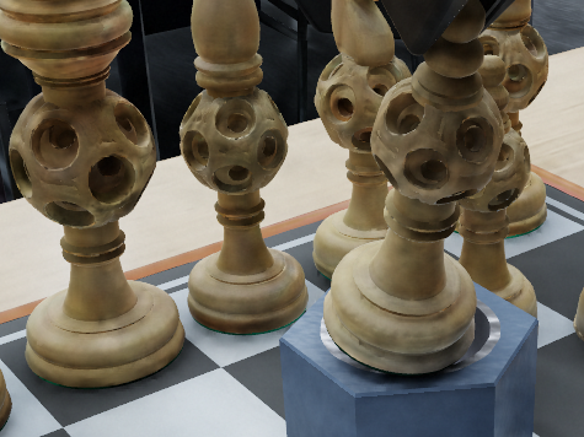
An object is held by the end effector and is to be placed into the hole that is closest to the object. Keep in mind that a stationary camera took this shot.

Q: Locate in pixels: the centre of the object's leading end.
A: [398, 322]

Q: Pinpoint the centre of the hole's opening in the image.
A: [410, 327]

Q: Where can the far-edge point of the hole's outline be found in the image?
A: [409, 288]

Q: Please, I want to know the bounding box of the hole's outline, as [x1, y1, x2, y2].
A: [330, 288, 489, 370]

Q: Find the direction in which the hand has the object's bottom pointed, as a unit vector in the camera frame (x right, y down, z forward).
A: [-0.14, 0.70, 0.70]

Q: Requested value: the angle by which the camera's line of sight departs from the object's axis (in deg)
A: 47°

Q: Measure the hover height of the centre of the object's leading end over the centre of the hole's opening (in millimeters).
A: 5.1 mm

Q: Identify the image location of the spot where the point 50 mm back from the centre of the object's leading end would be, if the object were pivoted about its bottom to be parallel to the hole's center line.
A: [393, 59]

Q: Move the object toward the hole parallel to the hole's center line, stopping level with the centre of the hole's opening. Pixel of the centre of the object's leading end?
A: [398, 345]

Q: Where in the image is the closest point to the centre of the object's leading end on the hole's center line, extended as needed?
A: [409, 304]

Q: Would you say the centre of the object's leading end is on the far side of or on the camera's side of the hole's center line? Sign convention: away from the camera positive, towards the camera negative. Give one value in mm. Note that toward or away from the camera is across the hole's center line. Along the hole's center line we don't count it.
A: -6.6

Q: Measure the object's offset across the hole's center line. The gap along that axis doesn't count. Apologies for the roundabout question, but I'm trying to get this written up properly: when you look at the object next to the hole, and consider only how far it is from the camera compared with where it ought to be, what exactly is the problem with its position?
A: It's too close to the camera

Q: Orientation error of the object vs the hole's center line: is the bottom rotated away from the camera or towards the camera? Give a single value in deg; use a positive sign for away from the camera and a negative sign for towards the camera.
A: 13

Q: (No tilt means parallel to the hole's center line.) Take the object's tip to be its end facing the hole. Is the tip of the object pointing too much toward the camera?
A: No

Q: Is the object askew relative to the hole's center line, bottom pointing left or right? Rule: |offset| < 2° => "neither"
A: Left

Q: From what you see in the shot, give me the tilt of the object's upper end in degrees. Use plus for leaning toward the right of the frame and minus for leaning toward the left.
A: 9°
